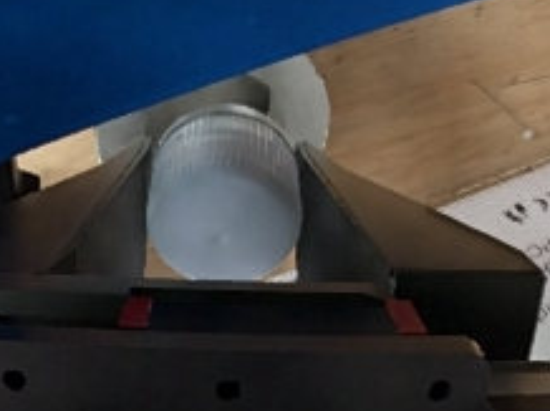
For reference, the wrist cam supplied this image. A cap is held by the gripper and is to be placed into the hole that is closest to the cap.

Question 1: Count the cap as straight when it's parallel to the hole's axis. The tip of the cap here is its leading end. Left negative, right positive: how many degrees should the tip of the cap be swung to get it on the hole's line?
-11.8°
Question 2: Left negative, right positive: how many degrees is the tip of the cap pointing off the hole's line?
11.8°
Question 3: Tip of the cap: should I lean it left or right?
Left.
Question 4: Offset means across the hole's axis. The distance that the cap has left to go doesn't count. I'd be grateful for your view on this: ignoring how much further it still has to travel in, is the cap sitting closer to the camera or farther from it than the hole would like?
farther
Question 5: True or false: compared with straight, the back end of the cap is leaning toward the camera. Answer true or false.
true
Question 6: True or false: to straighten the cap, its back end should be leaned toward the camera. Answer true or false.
false
